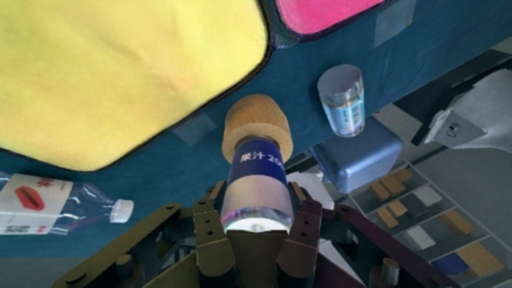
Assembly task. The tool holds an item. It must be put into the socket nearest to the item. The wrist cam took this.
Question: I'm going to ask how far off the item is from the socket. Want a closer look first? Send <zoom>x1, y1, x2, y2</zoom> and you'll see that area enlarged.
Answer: <zoom>190, 90, 360, 260</zoom>
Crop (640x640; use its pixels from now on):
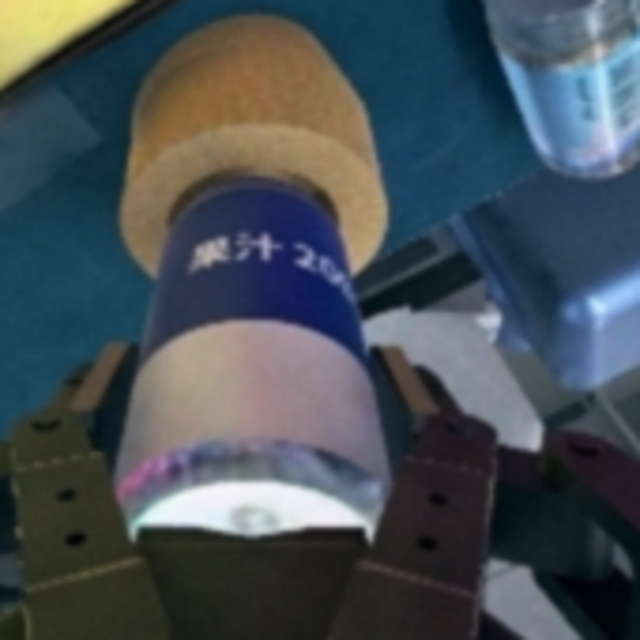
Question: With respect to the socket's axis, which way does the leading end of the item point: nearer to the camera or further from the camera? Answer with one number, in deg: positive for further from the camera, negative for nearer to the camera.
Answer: 12.6
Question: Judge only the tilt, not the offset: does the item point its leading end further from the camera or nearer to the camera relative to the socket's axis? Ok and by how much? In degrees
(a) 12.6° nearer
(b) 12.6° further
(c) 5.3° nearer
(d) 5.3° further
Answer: b
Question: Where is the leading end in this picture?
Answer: (254, 243)
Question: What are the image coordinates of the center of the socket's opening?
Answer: (253, 230)
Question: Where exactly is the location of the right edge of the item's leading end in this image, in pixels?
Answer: (331, 242)
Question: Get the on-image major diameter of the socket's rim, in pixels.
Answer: 173 px
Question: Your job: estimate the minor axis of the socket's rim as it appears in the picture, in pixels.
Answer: 117 px
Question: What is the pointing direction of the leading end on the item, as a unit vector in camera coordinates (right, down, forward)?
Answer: [0.01, -0.53, 0.85]
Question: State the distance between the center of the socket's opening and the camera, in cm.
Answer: 21.1 cm
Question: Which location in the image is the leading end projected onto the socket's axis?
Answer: (253, 248)
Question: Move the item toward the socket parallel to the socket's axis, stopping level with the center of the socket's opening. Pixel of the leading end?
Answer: (254, 224)
